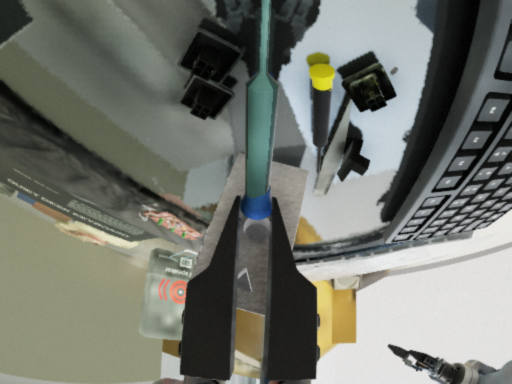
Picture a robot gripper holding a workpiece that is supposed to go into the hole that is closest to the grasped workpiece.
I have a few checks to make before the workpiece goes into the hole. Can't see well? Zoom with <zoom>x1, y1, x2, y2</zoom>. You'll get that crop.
<zoom>170, 110, 320, 260</zoom>
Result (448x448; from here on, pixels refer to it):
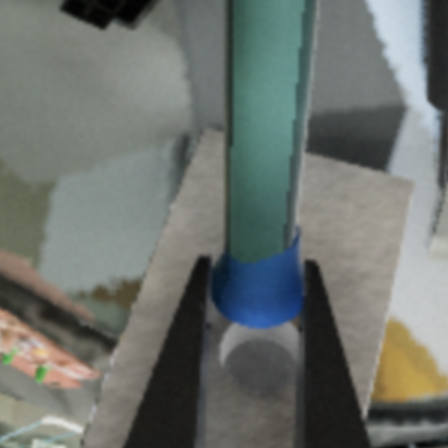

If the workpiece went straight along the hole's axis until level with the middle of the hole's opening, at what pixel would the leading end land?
(254, 345)

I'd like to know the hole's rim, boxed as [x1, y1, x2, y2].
[219, 312, 305, 393]

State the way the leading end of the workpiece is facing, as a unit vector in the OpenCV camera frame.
[-0.03, 0.67, 0.74]

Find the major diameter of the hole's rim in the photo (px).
86 px

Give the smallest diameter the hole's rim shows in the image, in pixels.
81 px

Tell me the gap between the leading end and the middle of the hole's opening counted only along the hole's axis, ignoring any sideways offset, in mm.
18 mm

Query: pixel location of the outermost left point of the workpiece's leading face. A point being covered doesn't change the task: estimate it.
(210, 289)

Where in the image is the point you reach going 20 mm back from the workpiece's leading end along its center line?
(265, 171)

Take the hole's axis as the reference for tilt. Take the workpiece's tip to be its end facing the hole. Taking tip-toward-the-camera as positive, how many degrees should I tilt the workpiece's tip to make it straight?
-13.9 degrees

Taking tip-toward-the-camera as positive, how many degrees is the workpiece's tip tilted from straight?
13.9 degrees

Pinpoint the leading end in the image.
(258, 293)

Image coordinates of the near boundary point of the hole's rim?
(258, 393)

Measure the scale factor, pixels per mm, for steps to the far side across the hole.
6.5

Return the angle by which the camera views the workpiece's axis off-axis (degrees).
38.1°

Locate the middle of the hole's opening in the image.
(262, 352)

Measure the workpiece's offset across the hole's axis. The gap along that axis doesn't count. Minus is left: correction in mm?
1 mm
